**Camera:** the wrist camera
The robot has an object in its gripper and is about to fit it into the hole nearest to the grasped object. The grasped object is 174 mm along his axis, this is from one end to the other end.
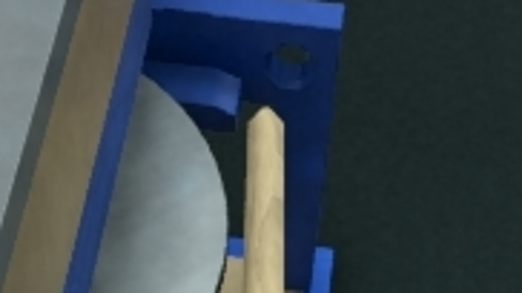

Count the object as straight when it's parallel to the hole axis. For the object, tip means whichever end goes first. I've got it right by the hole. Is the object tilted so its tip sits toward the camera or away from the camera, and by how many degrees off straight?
Tip away from the camera, 11°

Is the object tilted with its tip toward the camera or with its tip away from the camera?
It's tilted 11° with its tip away from the camera.
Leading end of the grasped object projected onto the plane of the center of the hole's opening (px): (272, 73)

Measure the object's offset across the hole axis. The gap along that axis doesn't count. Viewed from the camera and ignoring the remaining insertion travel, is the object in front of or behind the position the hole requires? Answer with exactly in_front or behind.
behind
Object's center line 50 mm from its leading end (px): (263, 271)
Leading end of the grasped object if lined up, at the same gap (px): (284, 107)
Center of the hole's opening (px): (290, 67)
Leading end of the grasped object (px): (266, 113)
